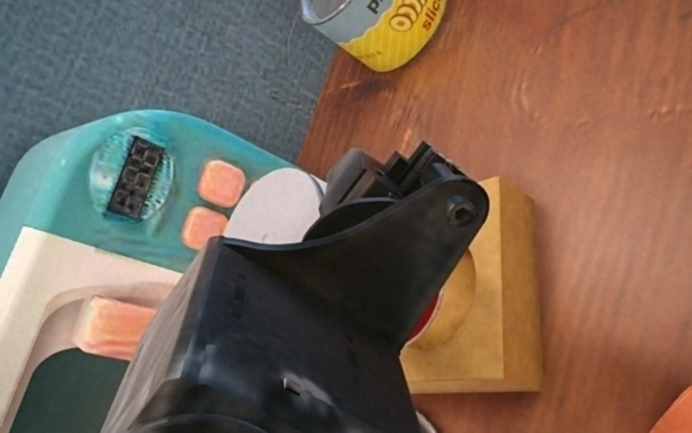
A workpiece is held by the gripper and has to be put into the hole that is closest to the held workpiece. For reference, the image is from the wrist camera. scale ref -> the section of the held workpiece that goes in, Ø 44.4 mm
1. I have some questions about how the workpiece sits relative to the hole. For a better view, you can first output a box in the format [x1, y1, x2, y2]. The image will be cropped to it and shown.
[210, 53, 590, 433]
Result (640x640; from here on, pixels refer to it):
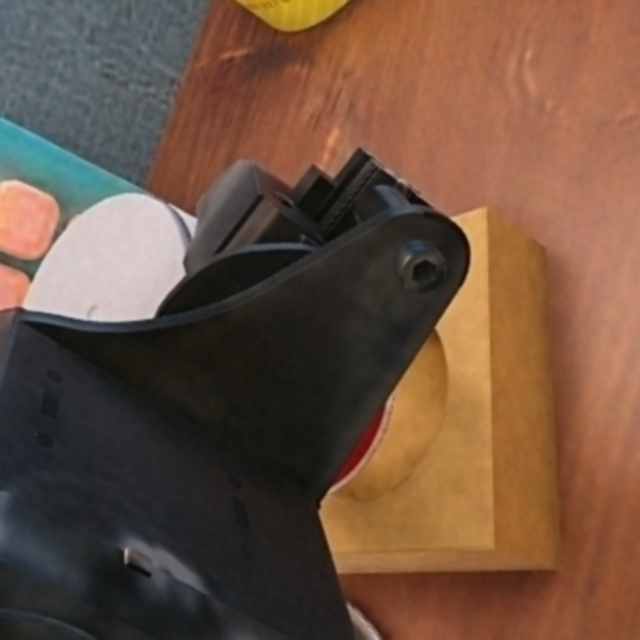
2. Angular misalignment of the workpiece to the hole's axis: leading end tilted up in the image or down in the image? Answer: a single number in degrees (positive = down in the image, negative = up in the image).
0
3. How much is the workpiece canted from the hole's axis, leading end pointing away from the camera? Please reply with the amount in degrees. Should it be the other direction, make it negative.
+5
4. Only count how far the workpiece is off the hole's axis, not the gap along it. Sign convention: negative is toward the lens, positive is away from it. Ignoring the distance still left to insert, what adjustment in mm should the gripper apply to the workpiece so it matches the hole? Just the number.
9.1
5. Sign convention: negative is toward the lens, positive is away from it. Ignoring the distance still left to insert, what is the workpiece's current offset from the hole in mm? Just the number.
-9.1
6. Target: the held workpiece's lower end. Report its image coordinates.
(309, 396)
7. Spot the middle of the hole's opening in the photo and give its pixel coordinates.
(358, 395)
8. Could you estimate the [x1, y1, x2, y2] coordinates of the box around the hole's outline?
[281, 295, 447, 501]
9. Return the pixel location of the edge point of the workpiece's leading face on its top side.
(346, 299)
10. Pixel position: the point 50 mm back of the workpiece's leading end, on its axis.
(135, 330)
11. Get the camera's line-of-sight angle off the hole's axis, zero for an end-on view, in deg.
43°
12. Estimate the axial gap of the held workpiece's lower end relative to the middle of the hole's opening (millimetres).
24.0 mm
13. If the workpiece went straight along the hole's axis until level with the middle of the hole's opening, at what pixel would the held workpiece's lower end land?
(379, 423)
